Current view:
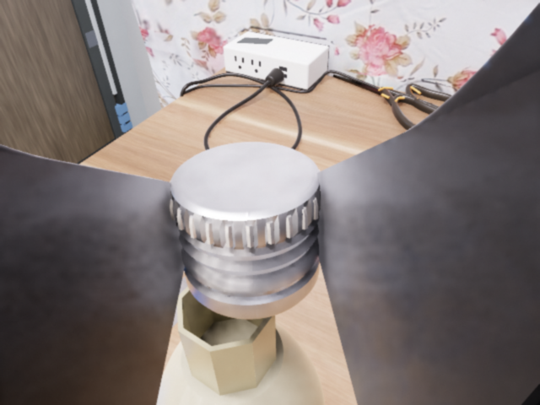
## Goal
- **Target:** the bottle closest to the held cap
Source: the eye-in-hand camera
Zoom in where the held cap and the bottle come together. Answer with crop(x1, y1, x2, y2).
crop(80, 85, 400, 405)
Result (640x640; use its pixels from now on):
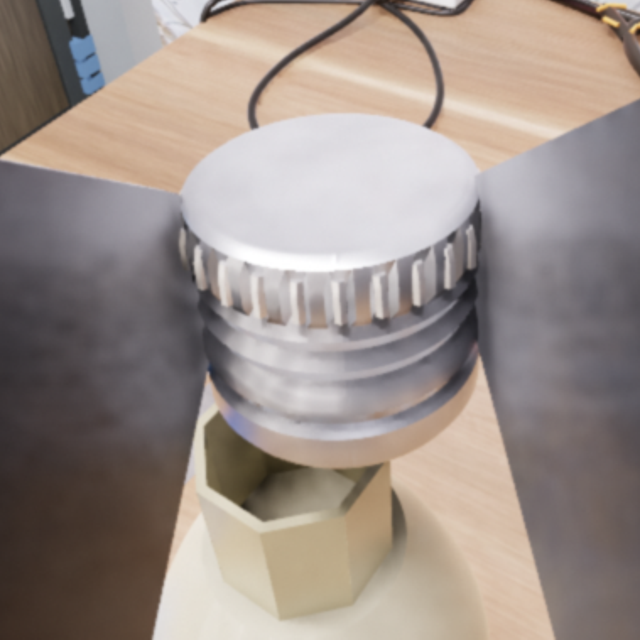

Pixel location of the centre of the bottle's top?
(289, 439)

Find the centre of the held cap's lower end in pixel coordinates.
(346, 370)

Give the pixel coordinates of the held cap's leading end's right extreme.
(473, 353)

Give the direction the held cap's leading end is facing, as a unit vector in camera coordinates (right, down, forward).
[0.04, 0.83, 0.56]

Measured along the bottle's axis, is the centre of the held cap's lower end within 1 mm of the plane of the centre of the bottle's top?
No

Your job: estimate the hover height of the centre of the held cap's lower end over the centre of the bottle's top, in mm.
14.0

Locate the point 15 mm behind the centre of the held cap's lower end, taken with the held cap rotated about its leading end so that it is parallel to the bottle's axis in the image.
(339, 287)

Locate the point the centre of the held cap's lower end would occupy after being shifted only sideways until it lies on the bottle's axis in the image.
(279, 375)

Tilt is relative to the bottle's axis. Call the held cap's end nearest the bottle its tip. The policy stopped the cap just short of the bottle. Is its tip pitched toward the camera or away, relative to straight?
Its tip is pitched toward the camera.

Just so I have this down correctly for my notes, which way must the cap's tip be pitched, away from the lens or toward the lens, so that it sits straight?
Away

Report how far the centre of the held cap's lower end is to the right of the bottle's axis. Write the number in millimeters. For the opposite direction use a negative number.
+8.4

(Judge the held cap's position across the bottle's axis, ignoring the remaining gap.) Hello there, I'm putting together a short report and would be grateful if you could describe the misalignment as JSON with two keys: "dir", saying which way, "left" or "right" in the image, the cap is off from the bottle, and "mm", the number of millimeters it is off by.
{"dir": "right", "mm": 8.4}
